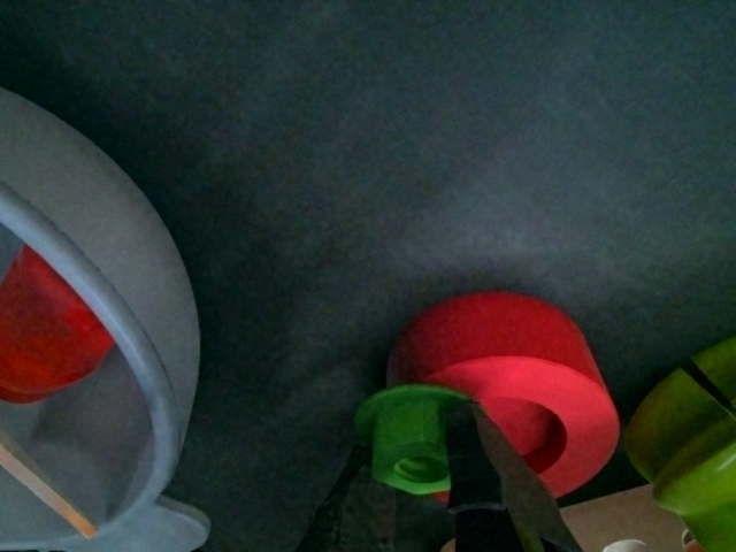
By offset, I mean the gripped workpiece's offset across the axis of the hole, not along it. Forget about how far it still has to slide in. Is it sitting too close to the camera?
Yes
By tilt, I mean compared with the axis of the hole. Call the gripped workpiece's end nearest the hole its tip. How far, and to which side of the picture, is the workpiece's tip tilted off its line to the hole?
2° to the right
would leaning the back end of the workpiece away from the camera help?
no
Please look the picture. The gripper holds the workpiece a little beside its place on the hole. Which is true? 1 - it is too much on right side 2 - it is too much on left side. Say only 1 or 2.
2
